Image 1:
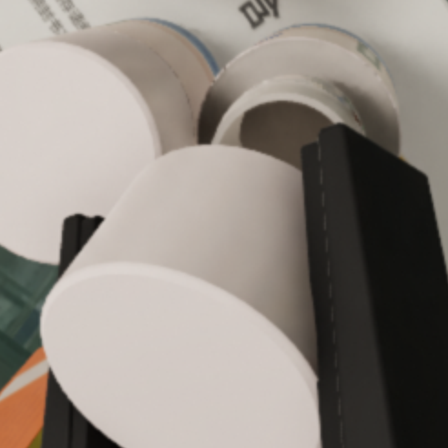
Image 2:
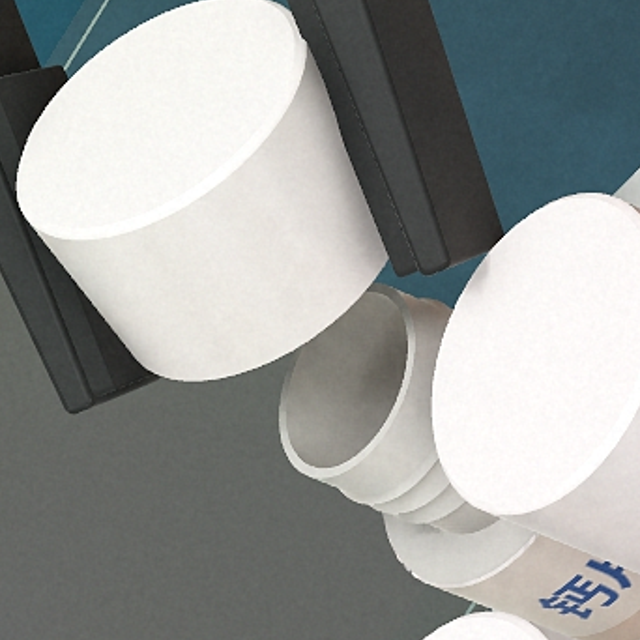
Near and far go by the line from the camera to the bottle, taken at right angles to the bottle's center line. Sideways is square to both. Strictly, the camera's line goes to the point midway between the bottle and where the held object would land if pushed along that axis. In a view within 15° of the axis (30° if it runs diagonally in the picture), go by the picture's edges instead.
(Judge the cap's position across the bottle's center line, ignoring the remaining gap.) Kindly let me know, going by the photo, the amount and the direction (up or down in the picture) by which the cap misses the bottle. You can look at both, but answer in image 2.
Up, 9.8 mm
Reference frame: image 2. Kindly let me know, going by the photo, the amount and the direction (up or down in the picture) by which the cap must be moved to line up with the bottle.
Down, 9.8 mm
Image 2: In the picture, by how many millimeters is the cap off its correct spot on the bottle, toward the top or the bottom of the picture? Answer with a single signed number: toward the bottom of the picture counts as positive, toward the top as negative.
-9.8 mm
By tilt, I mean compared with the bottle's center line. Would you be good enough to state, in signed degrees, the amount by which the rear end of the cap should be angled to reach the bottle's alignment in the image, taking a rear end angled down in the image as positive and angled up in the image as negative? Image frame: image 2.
+24°
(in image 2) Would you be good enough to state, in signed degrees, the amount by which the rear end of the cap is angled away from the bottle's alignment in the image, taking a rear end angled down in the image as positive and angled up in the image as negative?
-24°
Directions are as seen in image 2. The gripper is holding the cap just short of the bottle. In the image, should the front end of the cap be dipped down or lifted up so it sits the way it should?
up
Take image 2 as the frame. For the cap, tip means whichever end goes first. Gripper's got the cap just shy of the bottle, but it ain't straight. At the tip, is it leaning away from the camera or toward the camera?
Away
